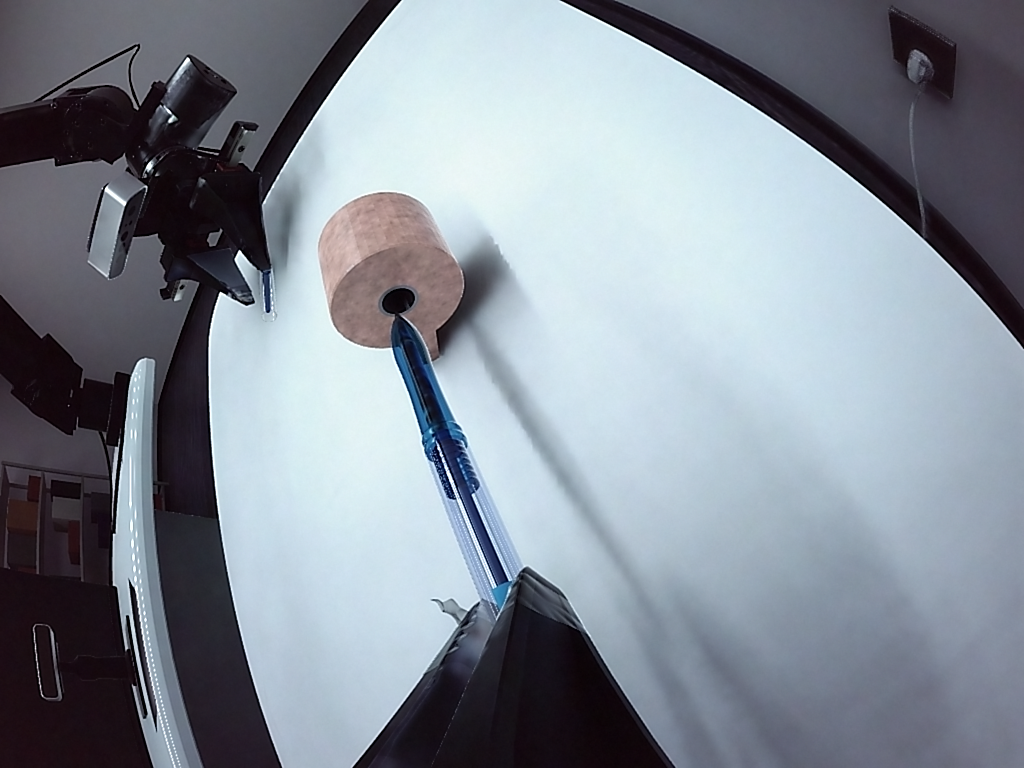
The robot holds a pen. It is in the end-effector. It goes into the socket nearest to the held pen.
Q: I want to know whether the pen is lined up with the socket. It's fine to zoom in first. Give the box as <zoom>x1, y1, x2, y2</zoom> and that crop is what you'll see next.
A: <zoom>290, 240, 450, 400</zoom>
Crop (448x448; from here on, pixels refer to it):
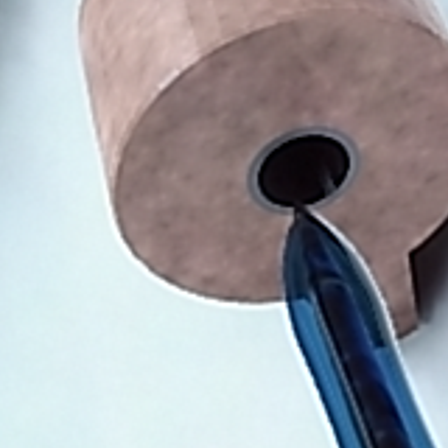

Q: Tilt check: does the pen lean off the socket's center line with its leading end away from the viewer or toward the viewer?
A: away

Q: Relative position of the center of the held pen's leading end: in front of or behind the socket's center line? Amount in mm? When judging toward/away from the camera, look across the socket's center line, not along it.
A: behind, 2.0 mm

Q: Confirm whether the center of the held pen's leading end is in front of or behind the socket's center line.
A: behind

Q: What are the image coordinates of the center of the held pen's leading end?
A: (296, 201)

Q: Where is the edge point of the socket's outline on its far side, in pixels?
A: (315, 203)

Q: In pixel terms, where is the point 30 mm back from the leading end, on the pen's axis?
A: (360, 378)

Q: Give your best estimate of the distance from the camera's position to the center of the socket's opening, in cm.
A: 14.9 cm

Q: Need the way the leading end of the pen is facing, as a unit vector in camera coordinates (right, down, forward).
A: [-0.38, -0.67, 0.63]

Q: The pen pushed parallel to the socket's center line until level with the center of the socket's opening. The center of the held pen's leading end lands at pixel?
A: (292, 189)

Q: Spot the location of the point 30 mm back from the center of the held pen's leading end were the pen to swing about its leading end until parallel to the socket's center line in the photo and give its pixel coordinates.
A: (372, 408)
